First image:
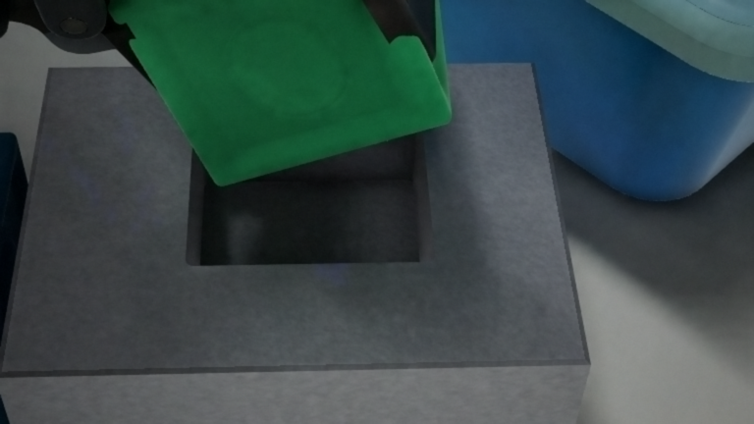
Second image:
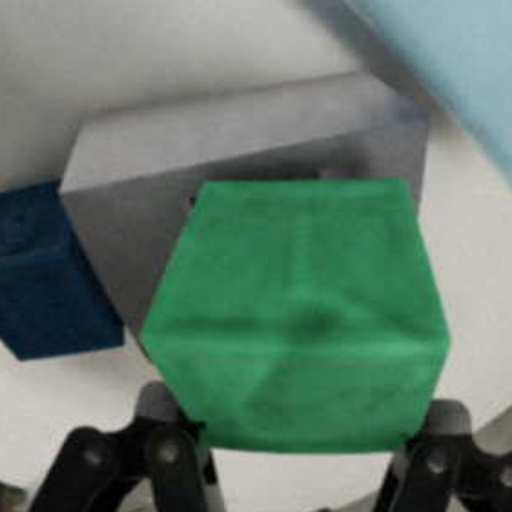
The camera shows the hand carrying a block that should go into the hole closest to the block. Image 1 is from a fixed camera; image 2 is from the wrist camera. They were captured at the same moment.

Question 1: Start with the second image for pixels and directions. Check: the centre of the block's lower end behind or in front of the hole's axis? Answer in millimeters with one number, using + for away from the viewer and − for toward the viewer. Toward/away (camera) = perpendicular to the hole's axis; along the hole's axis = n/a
-10.3

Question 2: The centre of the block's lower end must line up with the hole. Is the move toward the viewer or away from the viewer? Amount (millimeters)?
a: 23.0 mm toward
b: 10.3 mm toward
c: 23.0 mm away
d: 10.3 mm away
d

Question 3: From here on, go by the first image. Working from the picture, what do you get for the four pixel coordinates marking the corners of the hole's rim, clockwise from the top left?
(195, 94), (419, 91), (435, 261), (184, 266)

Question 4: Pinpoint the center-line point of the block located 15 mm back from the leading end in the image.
(307, 28)

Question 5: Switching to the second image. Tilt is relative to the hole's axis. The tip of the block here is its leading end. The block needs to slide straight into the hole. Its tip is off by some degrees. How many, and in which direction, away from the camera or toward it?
7 degrees, away from the camera.

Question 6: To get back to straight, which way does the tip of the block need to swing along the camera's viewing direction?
Toward the camera

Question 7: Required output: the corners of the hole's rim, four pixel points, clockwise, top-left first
(182, 199), (350, 162), (349, 274), (216, 310)

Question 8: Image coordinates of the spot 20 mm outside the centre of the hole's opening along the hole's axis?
(294, 284)

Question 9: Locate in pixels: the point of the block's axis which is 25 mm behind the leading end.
(304, 318)

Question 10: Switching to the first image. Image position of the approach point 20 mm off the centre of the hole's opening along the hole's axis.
(308, 111)

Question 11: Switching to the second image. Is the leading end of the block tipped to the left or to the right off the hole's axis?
right

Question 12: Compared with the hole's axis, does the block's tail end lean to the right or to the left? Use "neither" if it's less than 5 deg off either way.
left

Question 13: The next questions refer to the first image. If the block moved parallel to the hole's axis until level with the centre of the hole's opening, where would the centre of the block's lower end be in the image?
(331, 137)

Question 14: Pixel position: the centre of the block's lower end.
(331, 77)

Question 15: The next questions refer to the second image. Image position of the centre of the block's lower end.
(308, 253)

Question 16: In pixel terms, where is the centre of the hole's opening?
(277, 244)

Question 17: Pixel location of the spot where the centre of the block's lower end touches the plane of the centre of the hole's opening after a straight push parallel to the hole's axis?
(289, 215)

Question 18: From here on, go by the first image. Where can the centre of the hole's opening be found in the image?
(309, 173)

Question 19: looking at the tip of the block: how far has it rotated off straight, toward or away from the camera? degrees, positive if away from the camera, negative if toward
-2°
